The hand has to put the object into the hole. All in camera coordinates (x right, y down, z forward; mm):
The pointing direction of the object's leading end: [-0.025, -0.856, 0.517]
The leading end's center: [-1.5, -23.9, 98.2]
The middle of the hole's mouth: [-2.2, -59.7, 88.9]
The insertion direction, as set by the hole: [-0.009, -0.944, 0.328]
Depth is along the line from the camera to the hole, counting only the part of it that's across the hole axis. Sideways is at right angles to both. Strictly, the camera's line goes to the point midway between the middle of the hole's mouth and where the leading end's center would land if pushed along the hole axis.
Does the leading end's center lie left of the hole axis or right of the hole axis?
Right

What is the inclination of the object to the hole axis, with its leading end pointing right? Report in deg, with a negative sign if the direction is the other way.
-1

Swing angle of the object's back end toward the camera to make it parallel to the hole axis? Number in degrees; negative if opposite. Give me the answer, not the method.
-12

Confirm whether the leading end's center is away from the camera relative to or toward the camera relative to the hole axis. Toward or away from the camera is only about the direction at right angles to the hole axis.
Away
